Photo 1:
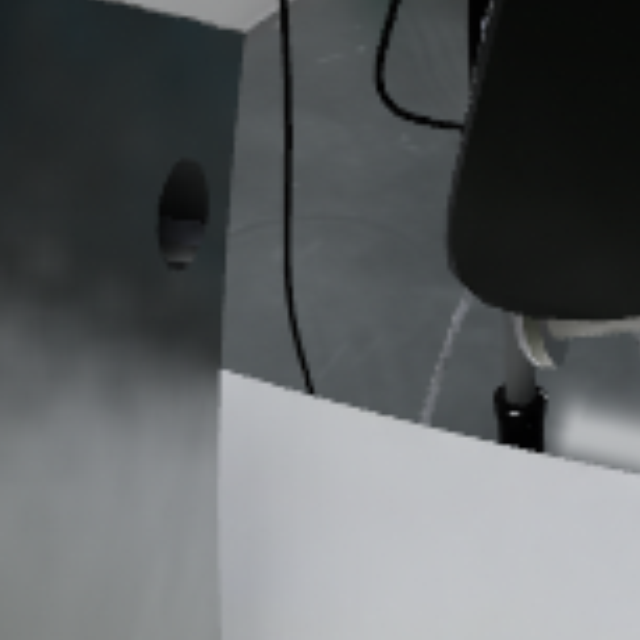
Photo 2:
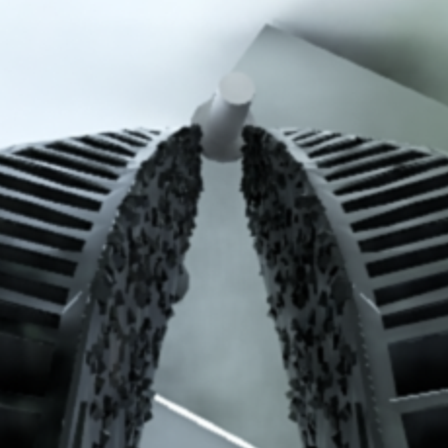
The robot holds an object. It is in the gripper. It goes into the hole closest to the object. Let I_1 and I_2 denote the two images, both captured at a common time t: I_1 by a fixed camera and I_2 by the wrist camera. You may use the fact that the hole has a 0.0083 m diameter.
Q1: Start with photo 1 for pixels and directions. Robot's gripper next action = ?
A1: Tilt the object's tail end 11 degrees down in the image and 9 degrees farther from the camera, pivoting on its leading end. Move the object 4 mm up in the image and 3 mm farther from the camera. Then push it straight in.
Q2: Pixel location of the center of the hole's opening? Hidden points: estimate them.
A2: (183,214)
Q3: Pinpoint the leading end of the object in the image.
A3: (523,312)
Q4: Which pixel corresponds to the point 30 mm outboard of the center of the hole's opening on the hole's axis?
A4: (600,265)
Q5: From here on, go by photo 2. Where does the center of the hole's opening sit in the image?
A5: (156,279)
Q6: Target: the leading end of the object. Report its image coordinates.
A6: (221,136)
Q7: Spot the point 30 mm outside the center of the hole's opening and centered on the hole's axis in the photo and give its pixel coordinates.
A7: (188,115)
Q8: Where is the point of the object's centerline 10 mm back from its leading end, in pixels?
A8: (235,92)
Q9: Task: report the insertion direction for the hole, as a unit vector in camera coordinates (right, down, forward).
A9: [-0.16, 0.70, 0.69]
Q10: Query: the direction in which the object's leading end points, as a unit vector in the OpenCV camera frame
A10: [-0.17, 0.51, 0.85]
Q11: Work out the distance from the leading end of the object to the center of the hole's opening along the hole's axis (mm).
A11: 26
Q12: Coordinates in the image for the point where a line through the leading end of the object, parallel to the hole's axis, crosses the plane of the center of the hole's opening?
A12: (190,272)
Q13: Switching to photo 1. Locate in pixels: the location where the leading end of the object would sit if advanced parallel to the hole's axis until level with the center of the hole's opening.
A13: (161,261)
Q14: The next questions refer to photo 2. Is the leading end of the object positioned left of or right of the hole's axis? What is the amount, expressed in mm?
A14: 4 mm right
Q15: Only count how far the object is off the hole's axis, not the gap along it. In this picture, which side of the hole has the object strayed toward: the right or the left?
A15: It has strayed toward the right.
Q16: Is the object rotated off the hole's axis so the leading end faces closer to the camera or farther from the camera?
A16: farther
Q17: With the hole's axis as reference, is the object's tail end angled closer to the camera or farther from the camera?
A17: closer
